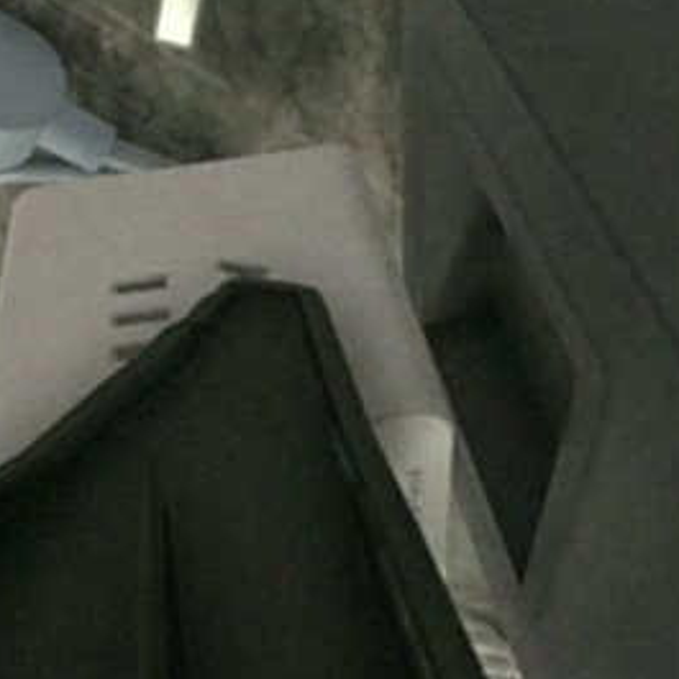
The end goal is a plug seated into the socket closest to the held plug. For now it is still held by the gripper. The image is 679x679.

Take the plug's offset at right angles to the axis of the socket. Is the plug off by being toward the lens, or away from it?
Away from the lens, 6.4 mm.
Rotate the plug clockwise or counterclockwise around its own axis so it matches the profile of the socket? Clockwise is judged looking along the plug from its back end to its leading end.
Clockwise
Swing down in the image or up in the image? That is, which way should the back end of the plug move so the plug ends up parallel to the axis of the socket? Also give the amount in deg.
2° down
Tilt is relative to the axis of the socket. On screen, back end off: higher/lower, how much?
Higher, 2°
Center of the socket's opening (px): [478, 344]
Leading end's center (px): [404, 386]
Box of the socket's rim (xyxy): [421, 78, 578, 588]
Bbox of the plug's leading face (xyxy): [361, 146, 456, 617]
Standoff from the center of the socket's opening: 11.8 mm
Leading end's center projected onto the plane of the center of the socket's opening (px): [474, 370]
